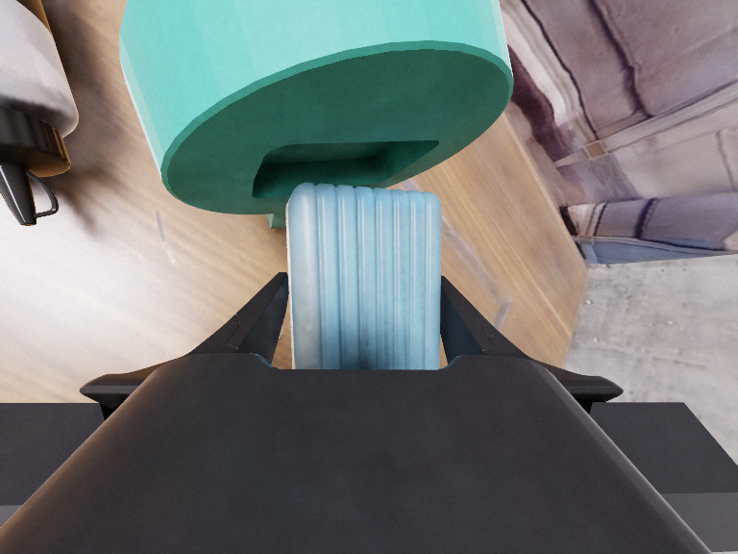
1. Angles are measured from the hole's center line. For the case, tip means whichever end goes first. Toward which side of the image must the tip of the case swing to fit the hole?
Left
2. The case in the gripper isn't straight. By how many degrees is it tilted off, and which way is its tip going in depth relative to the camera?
2°, tip away from the camera
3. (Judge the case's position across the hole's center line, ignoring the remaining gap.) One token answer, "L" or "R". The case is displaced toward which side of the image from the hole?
R
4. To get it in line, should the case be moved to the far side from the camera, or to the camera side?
To the camera side, 15.1 mm.
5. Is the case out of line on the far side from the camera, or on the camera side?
On the far side from the camera, 15.1 mm.
